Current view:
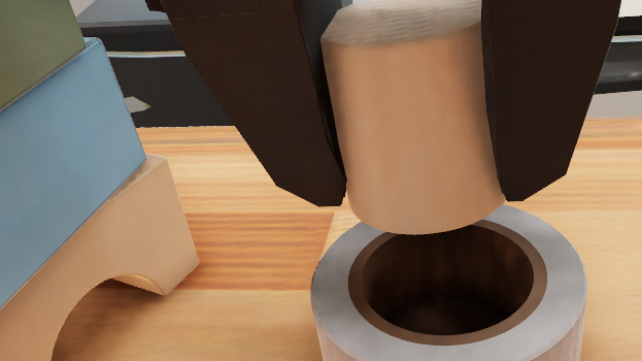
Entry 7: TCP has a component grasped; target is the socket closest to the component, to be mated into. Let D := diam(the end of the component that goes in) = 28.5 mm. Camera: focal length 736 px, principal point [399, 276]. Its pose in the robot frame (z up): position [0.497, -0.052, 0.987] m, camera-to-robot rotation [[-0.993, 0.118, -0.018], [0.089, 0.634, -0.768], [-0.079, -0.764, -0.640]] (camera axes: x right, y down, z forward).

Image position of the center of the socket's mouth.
[446, 274]

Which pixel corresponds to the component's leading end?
[430, 192]

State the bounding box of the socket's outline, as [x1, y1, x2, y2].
[360, 223, 533, 334]

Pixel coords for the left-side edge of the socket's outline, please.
[360, 279]

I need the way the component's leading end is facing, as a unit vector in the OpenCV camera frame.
[0.14, 0.81, 0.56]

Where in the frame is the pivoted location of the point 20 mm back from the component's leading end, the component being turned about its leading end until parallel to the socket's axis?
[423, 85]

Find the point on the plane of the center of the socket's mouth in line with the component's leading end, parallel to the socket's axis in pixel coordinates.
[433, 245]

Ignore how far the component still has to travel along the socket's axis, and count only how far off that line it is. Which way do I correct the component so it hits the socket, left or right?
right

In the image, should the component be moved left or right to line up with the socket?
Right

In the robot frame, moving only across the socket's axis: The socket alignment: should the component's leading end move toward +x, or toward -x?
-x

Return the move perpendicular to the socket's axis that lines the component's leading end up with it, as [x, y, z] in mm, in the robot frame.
[-1.2, 8.6, 0.0]

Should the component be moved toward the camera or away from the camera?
toward the camera

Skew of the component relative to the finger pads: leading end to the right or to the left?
right

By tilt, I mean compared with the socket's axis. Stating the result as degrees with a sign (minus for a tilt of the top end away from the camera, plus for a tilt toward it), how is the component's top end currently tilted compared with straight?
-5°

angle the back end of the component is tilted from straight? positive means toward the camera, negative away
-5°

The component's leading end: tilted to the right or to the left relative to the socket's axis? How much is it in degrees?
4 degrees right

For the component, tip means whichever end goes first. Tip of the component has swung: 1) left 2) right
2

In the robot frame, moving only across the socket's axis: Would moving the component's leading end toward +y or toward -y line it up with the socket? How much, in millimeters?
8.6 mm +y

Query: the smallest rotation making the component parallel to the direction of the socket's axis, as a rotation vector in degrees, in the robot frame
[-6, -3, 0]
